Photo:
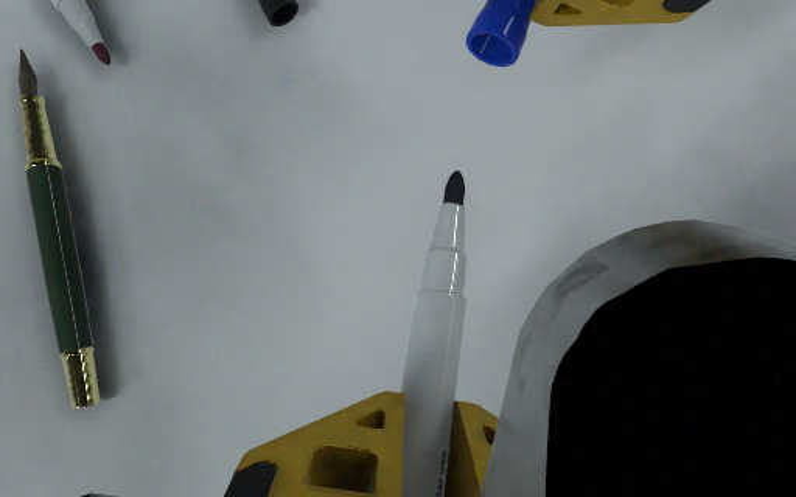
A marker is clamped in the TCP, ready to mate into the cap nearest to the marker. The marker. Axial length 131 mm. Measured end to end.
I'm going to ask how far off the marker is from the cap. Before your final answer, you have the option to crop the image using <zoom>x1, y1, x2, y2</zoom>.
<zoom>360, 0, 670, 310</zoom>
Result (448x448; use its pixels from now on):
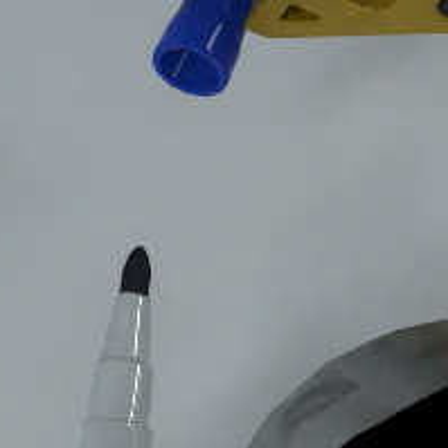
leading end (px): (140, 246)
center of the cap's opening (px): (189, 71)
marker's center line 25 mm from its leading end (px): (119, 399)
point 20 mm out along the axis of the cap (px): (144, 170)
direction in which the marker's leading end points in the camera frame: [0.15, -0.97, 0.21]
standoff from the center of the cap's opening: 33.6 mm
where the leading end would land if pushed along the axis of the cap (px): (217, 74)
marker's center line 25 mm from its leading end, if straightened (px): (77, 387)
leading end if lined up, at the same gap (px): (111, 240)

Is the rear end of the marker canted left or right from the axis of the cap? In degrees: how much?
right, 15°

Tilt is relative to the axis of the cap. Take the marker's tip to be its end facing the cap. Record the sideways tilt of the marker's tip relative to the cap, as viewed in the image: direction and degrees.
Left, 15°

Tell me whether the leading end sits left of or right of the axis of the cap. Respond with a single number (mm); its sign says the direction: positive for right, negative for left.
4.6

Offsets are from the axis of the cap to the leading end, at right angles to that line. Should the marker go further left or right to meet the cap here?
left

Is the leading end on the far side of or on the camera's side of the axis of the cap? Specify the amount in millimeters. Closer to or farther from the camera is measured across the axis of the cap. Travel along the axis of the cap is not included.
camera's side, 2.6 mm
